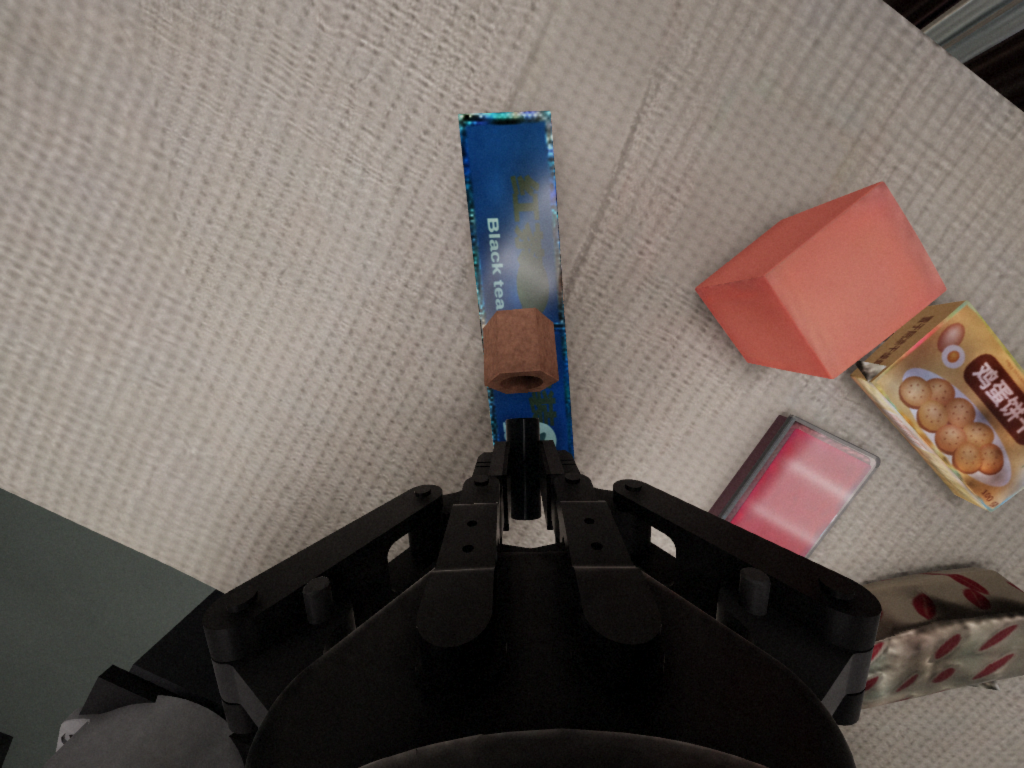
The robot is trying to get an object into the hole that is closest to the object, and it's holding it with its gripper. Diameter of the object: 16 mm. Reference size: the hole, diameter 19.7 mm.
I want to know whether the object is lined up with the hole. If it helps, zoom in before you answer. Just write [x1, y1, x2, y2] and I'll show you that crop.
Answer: [420, 340, 610, 530]
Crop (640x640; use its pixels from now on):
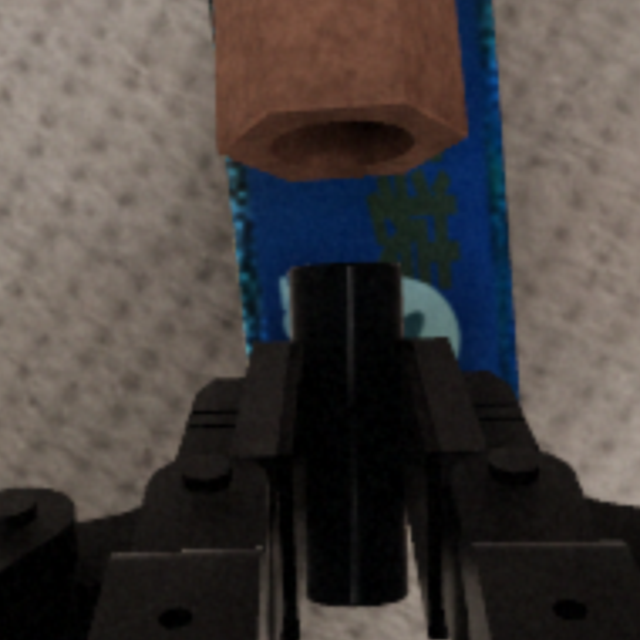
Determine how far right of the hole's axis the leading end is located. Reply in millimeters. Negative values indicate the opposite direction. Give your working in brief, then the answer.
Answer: Leading end at (344, 266), hole at (342, 146)
Gap along the axis ≈ 14.2 mm
Pushed straight in, it lands at (339, 170)
Its miss has a component of 4.4 px left
Scale that way ≈ 7.13 px/mm
Offset = 4.4 / 7.13 = 0.6 mm
Answer: -0.6
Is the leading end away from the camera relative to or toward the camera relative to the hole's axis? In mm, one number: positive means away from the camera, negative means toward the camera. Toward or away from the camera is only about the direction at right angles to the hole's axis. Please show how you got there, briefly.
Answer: Leading end at (344, 266), hole at (342, 146)
Gap along the axis ≈ 14.2 mm
Pushed straight in, it lands at (339, 170)
Its miss has a component of 24.5 px away from the camera
Scale that way ≈ 2.25 px/mm
Offset = 24.5 / 2.25 = 10.9 mm
Answer: 10.9
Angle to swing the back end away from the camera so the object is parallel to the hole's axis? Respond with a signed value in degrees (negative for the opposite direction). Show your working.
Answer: If it were straight, the object would be seen about 77° from end-on
It's seen about 86° from end-on
Its back end leans 86 - 77 = 9° away from the camera, so its leading end points toward the camera
Answer: -9
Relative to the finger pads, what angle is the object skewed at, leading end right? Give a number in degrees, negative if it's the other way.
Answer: 0
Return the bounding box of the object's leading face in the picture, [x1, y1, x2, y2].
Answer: [288, 261, 401, 270]
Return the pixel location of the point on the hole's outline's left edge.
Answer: (269, 150)
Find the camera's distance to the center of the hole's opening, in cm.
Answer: 15.2 cm
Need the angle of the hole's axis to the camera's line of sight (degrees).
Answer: 71°
